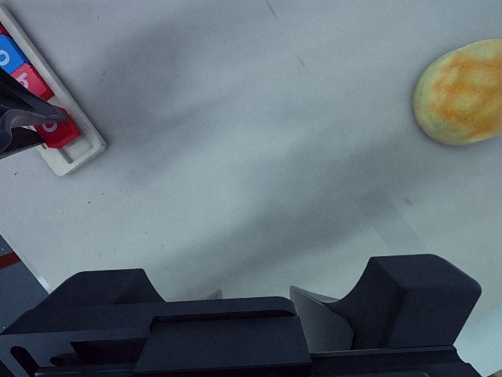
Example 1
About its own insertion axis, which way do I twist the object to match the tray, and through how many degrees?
Counterclockwise, through 3 degrees.
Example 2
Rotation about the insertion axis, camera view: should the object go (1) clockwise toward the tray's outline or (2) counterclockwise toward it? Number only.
2
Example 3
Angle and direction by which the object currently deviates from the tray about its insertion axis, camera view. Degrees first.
3° clockwise
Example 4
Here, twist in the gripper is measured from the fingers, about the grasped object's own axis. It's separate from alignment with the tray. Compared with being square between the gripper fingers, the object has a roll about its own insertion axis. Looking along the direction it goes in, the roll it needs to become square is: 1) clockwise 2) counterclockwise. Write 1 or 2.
2
